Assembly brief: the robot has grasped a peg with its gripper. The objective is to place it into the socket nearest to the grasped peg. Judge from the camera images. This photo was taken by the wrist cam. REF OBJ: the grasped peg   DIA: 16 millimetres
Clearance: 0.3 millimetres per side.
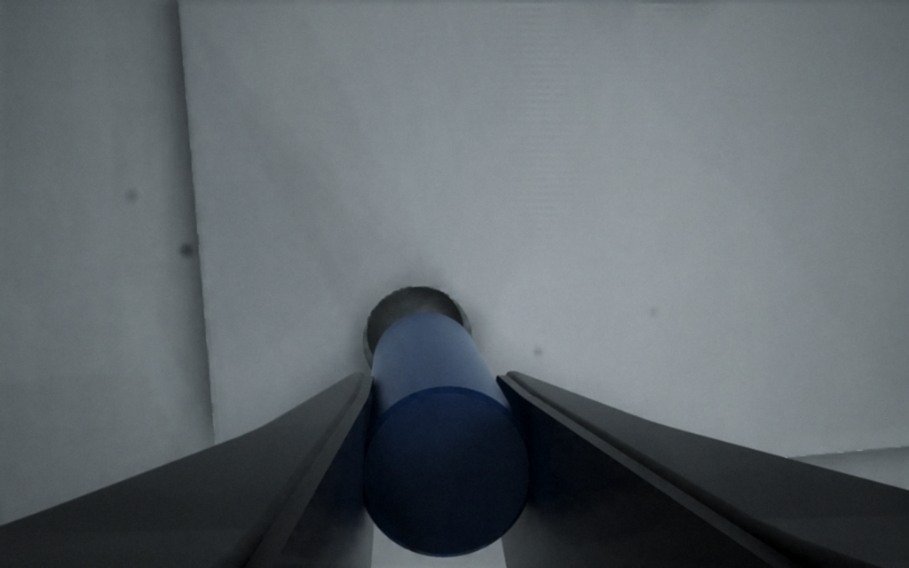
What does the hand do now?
Tilt the peg's back end 4 degrees toward the top of the picture, pivoting on its leading end. Move the peg 0.0011 m left and 0.0032 m toward the top of the picture. Then slide it straight in.
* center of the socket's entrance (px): [417, 340]
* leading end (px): [425, 363]
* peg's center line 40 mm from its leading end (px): [440, 442]
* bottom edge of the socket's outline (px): [417, 394]
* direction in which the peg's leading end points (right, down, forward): [-0.07, -0.10, 0.99]
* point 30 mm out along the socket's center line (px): [425, 367]
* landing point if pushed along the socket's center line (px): [425, 360]
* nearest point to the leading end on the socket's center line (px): [418, 342]
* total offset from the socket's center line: 0.0034 m
